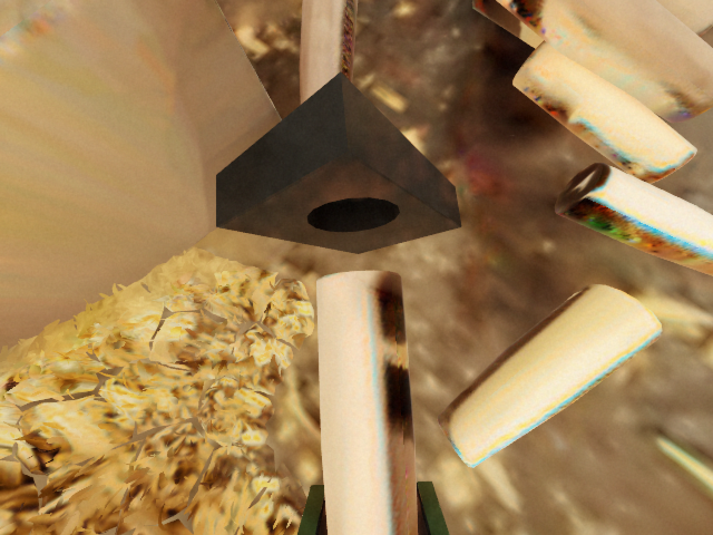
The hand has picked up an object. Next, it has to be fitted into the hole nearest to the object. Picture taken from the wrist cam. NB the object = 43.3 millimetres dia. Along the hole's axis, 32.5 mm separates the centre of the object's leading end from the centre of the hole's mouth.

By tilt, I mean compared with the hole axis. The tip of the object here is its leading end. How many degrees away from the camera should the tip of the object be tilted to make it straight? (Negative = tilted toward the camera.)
-1.6°
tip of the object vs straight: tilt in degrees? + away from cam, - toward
+1.6°
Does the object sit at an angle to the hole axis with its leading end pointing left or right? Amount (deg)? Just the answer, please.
right, 2.0 degrees
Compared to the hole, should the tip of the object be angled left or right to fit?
Left.
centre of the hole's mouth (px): [353, 217]
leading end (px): [358, 278]
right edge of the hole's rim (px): [399, 213]
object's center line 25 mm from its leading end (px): [361, 327]
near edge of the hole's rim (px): [351, 197]
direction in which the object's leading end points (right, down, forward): [-0.06, -0.98, 0.19]
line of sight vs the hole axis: 69.7 degrees
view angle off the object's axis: 81.2 degrees
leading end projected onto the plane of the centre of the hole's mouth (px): [353, 218]
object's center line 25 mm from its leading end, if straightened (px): [363, 327]
